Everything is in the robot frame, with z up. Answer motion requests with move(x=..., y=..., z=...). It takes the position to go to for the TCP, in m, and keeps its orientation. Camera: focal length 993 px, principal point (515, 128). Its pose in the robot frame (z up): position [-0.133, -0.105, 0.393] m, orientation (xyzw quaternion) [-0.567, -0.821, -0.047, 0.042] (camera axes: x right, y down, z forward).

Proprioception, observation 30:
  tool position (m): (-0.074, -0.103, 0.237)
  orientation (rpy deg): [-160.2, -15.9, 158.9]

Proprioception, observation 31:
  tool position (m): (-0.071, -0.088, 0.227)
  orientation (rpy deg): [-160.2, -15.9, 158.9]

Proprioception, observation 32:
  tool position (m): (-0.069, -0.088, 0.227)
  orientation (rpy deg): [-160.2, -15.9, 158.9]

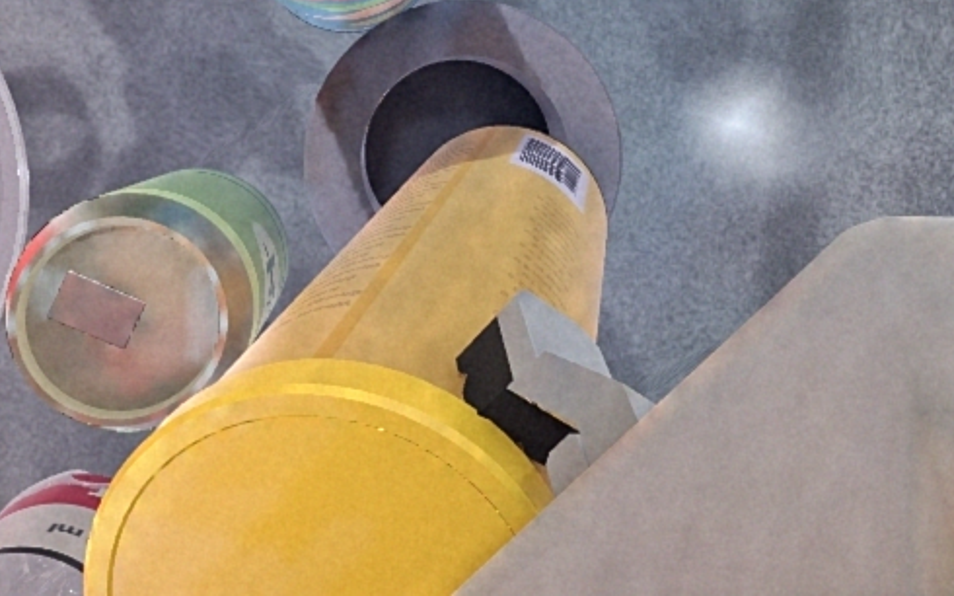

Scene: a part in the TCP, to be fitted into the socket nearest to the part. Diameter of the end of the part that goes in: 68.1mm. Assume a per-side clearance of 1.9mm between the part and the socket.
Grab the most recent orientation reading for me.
[-160.2, -15.9, 158.9]
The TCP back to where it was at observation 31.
move(x=-0.071, y=-0.088, z=0.227)
